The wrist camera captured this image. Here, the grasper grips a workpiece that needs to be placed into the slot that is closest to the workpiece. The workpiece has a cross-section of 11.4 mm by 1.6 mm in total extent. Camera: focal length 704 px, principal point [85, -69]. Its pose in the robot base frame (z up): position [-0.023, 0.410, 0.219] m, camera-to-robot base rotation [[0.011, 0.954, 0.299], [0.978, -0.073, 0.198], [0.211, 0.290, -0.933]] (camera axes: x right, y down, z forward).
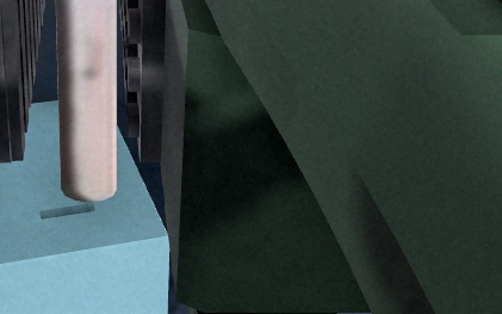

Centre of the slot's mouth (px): [67, 211]
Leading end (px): [88, 200]
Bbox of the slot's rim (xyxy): [38, 202, 95, 219]
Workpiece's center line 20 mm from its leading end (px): [87, 113]
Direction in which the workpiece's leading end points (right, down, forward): [0.01, 0.96, 0.28]
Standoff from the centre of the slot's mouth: 12.9 mm
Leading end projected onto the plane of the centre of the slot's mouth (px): [89, 252]
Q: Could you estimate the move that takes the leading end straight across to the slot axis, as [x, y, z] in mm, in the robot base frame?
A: [0.0, -2.1, -13.7]
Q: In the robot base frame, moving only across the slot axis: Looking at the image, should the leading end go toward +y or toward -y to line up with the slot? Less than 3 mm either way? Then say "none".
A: none
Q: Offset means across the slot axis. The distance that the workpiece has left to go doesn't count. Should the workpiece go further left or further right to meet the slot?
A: left
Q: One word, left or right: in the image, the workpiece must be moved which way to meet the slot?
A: left
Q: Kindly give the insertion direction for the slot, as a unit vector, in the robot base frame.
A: [1.00, 0.00, 0.00]
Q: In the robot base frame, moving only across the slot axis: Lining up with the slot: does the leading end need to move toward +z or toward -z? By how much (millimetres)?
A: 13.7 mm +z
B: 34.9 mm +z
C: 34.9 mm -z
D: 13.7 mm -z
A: D
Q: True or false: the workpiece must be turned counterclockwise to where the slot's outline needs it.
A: True
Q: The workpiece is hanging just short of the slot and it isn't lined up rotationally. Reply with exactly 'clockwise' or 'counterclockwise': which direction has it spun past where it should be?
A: clockwise
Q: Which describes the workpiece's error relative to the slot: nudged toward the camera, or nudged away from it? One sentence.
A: It's nudged toward the camera.
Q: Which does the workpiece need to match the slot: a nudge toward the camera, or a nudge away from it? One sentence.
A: It needs a nudge away from the camera.
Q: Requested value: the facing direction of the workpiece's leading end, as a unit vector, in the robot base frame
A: [1.00, 0.00, 0.02]
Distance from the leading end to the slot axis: 13.9 mm
